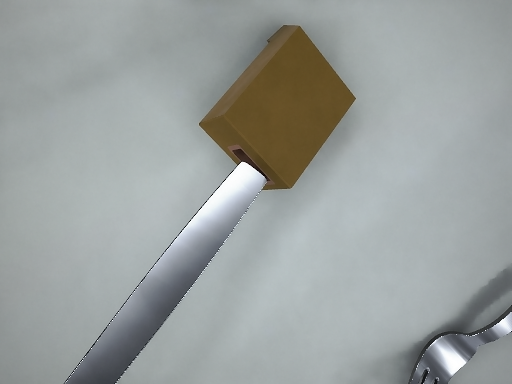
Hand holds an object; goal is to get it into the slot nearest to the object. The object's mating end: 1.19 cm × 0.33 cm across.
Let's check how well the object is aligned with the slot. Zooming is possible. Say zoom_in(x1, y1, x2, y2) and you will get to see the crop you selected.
zoom_in(160, 110, 360, 310)
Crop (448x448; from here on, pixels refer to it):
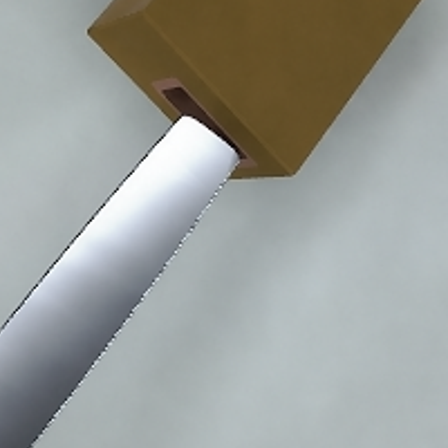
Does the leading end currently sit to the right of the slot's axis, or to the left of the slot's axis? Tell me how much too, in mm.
1.9 mm right
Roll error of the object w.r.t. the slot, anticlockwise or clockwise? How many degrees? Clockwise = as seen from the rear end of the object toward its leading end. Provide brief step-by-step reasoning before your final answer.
Across its leading end, its midline runs from (181, 114) to (240, 159)
Matched to the slot, that would run from (186, 111) to (234, 162)
So it's rolled about 23° anticlockwise
Answer: 23° anticlockwise
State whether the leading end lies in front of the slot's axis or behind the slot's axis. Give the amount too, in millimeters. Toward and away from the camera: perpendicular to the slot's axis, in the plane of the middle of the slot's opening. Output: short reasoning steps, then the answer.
Leading end at (211, 137), slot at (203, 124)
Gap along the axis ≈ 5.2 mm
Pushed straight in, it lands at (232, 109)
Its miss has a component of 29.3 px toward the viewer
Scale that way ≈ 2.86 px/mm
Offset = 29.3 / 2.86 = 10.2 mm
Answer: 10.2 mm in front
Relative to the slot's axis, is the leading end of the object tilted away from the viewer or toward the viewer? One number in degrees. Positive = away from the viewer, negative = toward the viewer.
+1
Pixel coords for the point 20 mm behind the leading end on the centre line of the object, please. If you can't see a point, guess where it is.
(124, 250)
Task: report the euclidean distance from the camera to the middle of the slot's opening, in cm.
16.0 cm
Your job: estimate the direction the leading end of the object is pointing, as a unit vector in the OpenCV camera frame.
[0.56, -0.74, 0.37]
